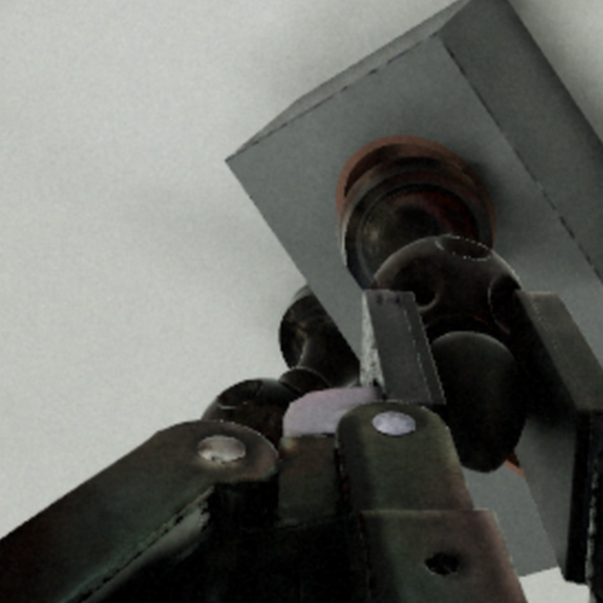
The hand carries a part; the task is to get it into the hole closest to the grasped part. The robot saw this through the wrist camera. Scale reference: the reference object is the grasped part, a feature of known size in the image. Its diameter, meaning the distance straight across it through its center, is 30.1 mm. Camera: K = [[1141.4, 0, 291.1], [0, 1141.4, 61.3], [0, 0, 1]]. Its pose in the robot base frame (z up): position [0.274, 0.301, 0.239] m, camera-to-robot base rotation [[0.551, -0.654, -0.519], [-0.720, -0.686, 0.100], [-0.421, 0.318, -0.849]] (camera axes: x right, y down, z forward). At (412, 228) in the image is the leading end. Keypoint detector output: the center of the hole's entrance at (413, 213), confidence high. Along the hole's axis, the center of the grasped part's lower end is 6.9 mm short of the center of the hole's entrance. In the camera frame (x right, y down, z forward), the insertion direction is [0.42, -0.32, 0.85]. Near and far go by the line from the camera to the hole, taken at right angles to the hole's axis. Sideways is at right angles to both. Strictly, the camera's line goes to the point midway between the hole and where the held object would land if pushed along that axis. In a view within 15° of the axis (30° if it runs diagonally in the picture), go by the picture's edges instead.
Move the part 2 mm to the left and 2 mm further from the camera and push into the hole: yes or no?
No. Swing the part's tail end 16° to the left and 23° further from the camera, pivoting on its leading end. Then make that move, and slide it straight in.
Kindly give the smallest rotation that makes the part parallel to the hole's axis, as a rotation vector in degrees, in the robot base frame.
[-14, -24, 0]
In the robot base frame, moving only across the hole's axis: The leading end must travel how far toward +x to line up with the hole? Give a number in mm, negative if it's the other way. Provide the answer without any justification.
-2
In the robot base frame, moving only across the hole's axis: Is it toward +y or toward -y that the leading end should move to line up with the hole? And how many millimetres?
1 mm +y
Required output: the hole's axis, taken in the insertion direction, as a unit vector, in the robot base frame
[0.00, 0.00, -1.00]
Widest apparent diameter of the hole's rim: 153 px
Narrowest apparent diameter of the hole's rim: 126 px
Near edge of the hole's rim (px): (453, 161)
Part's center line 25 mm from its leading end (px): (430, 272)
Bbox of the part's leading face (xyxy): [337, 154, 488, 300]
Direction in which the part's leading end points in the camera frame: [-0.02, -0.17, 0.99]
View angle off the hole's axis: 33°
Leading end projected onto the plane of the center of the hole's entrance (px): (424, 213)
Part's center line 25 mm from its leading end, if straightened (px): (367, 289)
